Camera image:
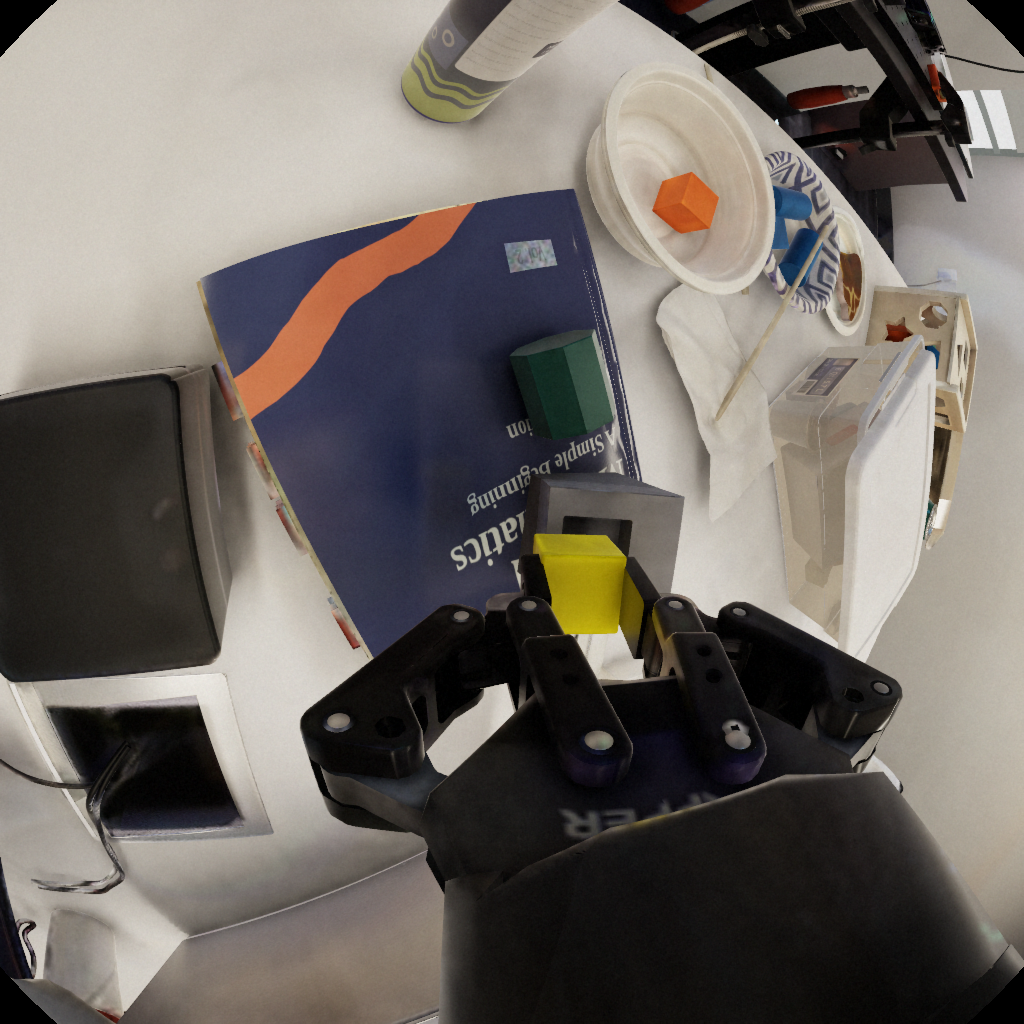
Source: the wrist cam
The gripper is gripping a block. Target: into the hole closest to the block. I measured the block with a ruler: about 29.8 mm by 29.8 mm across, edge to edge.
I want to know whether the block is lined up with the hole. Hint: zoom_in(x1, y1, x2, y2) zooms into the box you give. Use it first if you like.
zoom_in(420, 450, 680, 710)
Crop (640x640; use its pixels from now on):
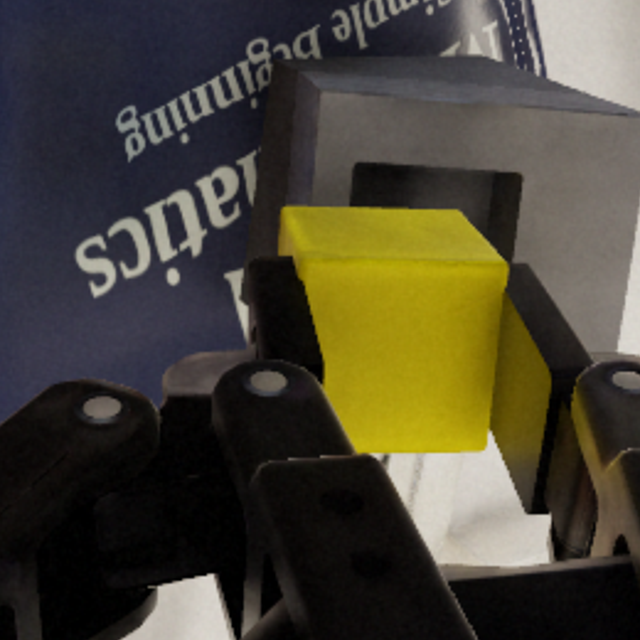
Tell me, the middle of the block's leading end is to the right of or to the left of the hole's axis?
left
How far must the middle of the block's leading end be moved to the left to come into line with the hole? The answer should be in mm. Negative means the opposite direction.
-14
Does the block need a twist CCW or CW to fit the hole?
It needs a 2° twist CW.
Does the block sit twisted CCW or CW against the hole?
It sits twisted 2° CCW.
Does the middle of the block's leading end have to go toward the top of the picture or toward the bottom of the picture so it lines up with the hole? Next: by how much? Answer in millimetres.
up, 3 mm
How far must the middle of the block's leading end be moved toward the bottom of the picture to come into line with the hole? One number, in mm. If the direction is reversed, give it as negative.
-3
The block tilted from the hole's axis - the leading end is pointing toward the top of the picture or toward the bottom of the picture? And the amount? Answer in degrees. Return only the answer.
up, 2°
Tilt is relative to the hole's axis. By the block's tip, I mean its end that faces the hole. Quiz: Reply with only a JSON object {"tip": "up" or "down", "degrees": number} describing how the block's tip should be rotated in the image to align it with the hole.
{"tip": "down", "degrees": 2}
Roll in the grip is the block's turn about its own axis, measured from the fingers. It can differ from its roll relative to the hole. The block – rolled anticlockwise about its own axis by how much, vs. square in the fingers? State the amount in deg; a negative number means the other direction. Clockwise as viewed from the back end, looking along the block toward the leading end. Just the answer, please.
-1
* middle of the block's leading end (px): (365, 293)
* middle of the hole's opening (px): (430, 252)
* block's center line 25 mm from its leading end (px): (393, 349)
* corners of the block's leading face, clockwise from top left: (280, 204), (460, 208), (443, 376), (270, 376)
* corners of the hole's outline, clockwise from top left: (353, 161), (524, 172), (501, 338), (336, 331)
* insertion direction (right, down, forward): [-0.05, -0.17, 0.98]
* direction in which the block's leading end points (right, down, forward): [-0.05, -0.21, 0.98]
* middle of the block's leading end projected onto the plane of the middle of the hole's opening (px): (352, 273)
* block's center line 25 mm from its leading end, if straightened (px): (394, 342)
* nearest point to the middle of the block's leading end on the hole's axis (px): (447, 271)
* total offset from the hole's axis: 14 mm
